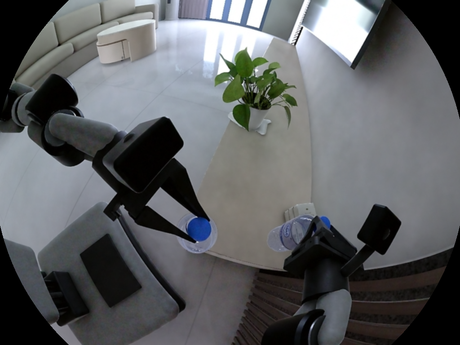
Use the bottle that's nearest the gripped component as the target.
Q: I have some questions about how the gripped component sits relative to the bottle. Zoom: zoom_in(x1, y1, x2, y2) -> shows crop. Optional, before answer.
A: zoom_in(170, 170, 270, 270)
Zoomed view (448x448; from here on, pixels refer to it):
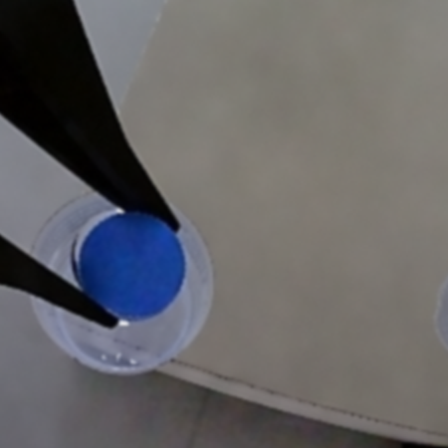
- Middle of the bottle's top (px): [118, 252]
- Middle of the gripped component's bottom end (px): [130, 269]
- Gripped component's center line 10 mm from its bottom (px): [132, 264]
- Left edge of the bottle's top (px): [74, 248]
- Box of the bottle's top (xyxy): [74, 209, 163, 296]
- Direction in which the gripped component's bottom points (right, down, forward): [-0.24, 0.46, 0.86]
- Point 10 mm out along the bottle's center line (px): [118, 245]
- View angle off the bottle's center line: 10°
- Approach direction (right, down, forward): [-0.18, 0.49, 0.85]
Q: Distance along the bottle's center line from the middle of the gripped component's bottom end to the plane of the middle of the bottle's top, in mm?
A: Unclear when looking along the axis: about 0 to 14 mm. A look from the side would settle it.
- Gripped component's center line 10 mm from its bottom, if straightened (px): [130, 263]
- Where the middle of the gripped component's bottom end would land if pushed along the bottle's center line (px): [130, 272]
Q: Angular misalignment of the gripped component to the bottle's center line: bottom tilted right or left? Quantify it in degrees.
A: 3° left
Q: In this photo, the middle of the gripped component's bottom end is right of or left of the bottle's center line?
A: Right
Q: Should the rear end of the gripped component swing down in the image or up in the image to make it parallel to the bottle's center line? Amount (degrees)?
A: 2° up
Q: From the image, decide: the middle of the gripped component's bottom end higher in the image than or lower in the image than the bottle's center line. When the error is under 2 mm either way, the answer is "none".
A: Lower
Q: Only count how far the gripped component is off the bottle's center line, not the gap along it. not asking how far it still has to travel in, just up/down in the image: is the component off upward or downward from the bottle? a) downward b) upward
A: a
